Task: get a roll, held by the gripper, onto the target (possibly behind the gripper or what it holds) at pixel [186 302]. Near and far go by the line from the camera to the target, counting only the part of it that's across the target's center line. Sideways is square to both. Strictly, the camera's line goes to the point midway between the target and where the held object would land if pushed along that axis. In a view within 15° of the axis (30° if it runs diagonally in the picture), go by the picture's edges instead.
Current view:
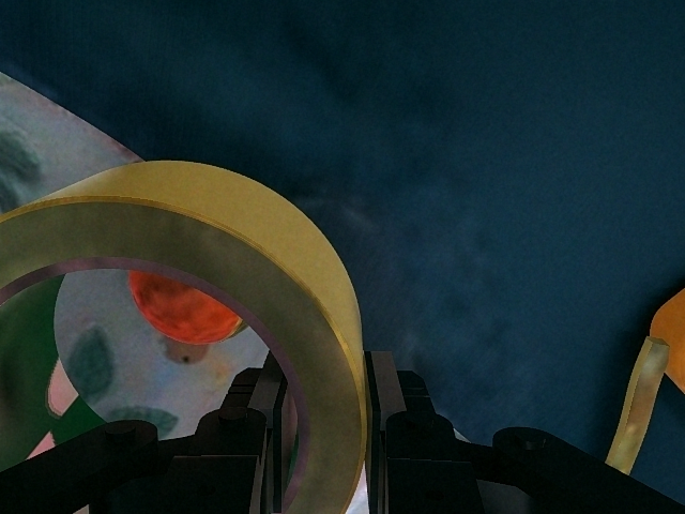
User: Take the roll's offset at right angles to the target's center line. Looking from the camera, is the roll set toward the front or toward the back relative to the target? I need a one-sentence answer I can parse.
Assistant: It is set toward the back.

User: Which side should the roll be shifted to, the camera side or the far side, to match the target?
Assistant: The camera side, 1.9 mm.

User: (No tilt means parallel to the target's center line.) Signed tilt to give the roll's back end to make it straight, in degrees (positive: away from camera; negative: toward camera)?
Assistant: +3°

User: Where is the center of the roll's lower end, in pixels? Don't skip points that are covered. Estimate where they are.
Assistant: (182, 339)

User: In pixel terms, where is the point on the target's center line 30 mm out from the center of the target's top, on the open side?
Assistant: (159, 348)

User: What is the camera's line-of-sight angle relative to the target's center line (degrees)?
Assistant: 28

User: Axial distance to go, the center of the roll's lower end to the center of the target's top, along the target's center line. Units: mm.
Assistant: 17.5 mm

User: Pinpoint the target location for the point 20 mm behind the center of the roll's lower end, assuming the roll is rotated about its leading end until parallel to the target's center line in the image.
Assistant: (164, 376)

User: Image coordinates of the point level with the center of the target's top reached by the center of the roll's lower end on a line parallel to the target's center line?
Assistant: (196, 313)
